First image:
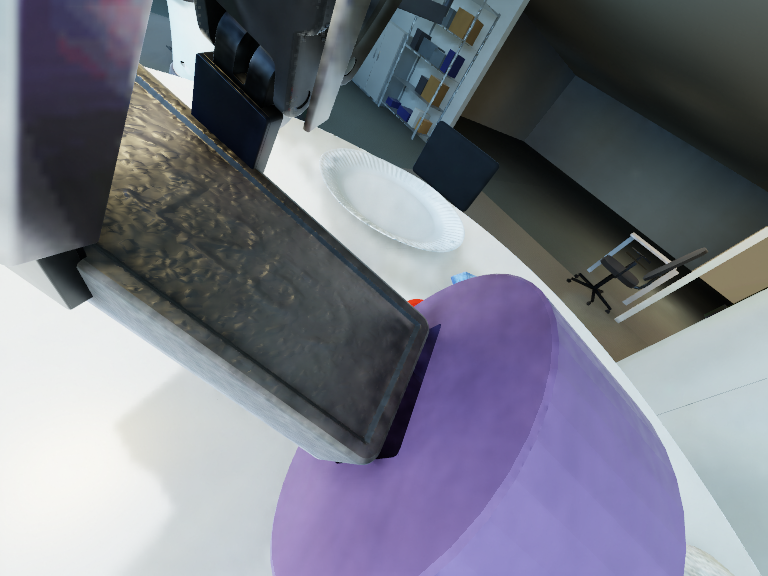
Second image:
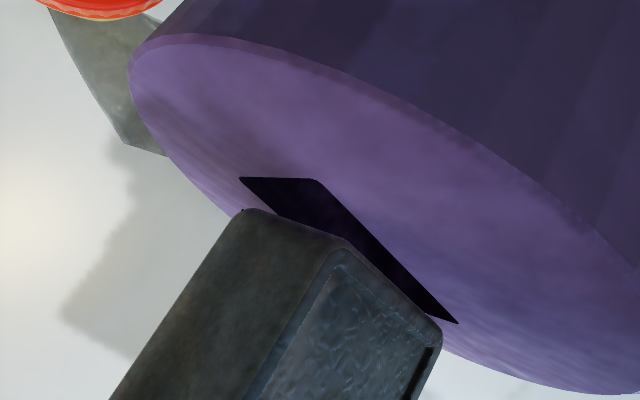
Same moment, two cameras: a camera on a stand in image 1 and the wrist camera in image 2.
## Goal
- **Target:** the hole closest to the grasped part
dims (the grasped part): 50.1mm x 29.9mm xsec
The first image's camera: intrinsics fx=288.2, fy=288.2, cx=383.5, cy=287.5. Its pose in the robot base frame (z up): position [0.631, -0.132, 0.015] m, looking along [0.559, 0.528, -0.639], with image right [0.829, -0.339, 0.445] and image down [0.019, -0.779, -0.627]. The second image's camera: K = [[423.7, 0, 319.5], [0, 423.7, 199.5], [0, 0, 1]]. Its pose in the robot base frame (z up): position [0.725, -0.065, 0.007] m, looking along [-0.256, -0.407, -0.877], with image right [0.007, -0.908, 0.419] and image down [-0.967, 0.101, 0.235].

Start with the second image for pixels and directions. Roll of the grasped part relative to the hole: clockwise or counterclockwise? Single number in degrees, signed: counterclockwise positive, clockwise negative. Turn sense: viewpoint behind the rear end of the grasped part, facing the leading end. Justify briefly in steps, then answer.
Across its leading end, its midline runs from (310, 251) to (405, 291)
Matched to the hole, that would run from (315, 255) to (399, 286)
So it's rolled about 8° clockwise
Answer: -8
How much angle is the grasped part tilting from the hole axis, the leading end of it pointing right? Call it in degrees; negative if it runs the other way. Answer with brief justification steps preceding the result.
Leading end at (352, 269)
20 mm back along its center line: (305, 351)
If it were straight, that would be at (304, 350)
The difference has a component of 1.1 px right
At about 4.85 px/mm, that's 1.1 / 4.85 = 0.2 mm
Its rear end leans asin(0.2 / 20) = 1° that way, so its leading end points left
Answer: -1
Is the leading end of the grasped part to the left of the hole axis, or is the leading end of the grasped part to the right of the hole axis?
Right
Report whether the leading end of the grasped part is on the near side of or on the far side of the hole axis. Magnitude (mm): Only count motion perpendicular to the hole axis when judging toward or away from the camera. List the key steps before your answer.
The second image: leading end at (352, 269), hole at (348, 251)
The first image: leading end at (383, 391), hole at (392, 386)
Let g be the gap along the axis, d the offset away from the second image's camera, and s the offset to the right in the second image
s ≈ 2.7 mm
In the second image it looks 3.0 mm out along the axis: 0.97 g + 0.26 d = 3.0
In the first image it looks 3.1 mm across the axis (down is positive): 0.97 d + 0.24 s = 3.1
Solving: g = 2.4 mm, d = 2.5 mm
Answer: Far side, 2.5 mm
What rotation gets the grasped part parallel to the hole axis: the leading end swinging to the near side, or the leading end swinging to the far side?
Far side
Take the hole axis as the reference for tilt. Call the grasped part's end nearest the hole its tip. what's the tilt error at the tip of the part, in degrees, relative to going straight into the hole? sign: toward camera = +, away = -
+4°
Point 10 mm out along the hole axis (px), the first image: (372, 367)
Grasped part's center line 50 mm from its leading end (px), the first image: (261, 295)
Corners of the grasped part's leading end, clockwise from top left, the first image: (387, 347), (433, 327), (376, 467), (329, 460)
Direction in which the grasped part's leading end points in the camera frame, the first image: [0.74, 0.65, 0.19]
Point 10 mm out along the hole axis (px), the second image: (325, 290)
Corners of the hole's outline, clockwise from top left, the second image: (234, 176), (317, 178), (462, 326), (366, 293)
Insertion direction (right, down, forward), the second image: [0.52, -0.79, 0.32]
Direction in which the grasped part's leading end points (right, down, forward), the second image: [0.51, -0.82, 0.26]
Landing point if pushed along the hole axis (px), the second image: (357, 260)
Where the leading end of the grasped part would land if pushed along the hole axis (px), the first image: (388, 395)
